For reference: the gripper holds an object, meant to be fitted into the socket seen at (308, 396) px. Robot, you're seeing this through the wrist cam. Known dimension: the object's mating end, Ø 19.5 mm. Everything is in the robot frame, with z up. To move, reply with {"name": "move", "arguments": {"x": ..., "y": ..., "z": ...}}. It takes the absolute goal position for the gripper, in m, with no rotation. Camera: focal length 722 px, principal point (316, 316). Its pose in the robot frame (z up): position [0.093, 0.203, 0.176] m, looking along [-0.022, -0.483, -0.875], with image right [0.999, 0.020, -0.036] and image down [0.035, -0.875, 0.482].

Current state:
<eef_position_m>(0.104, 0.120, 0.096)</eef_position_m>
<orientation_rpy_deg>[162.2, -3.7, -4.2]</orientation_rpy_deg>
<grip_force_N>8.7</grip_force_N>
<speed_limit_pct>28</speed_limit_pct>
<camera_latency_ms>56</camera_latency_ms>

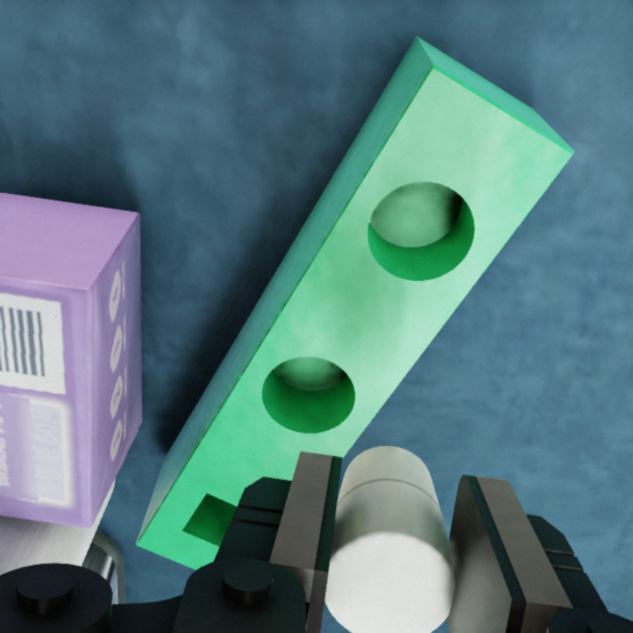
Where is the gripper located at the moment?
(0.104, 0.120, 0.096)

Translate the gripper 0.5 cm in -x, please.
{"name": "move", "arguments": {"x": 0.099, "y": 0.120, "z": 0.096}}

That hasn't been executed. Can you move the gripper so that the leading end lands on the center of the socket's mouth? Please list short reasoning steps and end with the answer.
Now at (0.104, 0.120, 0.096)
Move by (-0.016, -0.005, -0.034)
x: 0.104 - 0.016 = 0.088
y: 0.120 - 0.005 = 0.115
z: 0.096 - 0.034 = 0.062
Answer: {"name": "move", "arguments": {"x": 0.088, "y": 0.115, "z": 0.062}}
